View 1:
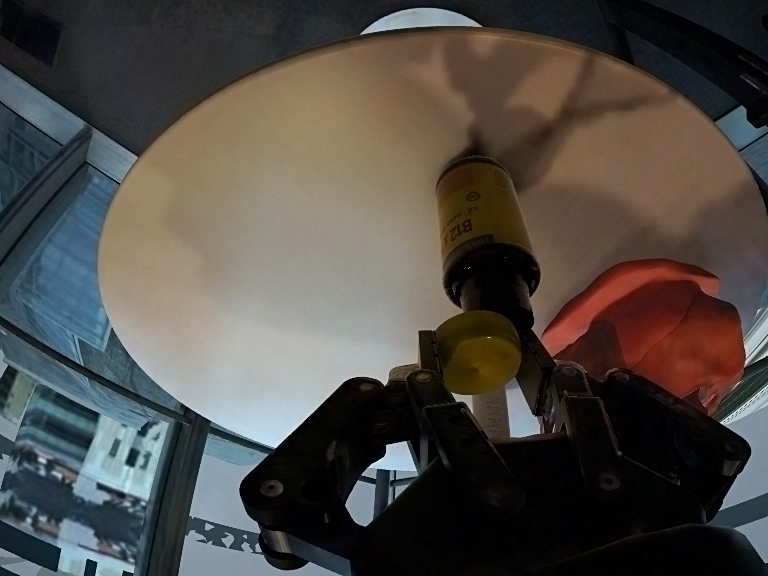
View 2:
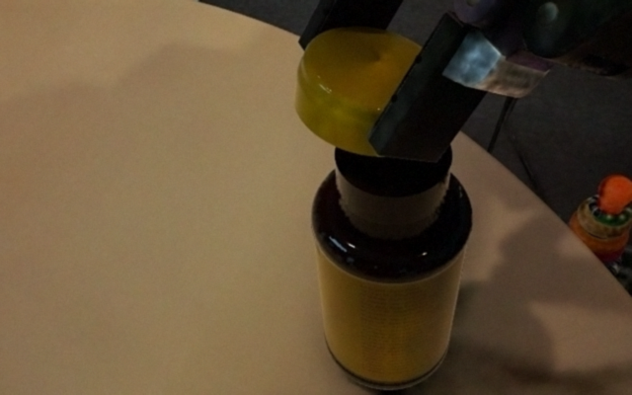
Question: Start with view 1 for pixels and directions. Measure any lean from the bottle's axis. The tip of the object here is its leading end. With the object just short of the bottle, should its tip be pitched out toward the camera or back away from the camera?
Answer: Out toward the camera
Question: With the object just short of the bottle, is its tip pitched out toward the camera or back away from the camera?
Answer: Back away from the camera
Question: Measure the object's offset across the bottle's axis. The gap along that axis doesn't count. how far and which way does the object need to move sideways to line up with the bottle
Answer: 12.7 mm right
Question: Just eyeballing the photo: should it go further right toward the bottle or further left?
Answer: It should go further right.
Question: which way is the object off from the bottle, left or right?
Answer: left
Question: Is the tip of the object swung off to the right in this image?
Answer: No.
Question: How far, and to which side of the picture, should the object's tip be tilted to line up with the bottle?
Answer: 5.9° to the right
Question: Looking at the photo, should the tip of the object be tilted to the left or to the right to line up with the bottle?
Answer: To the right.
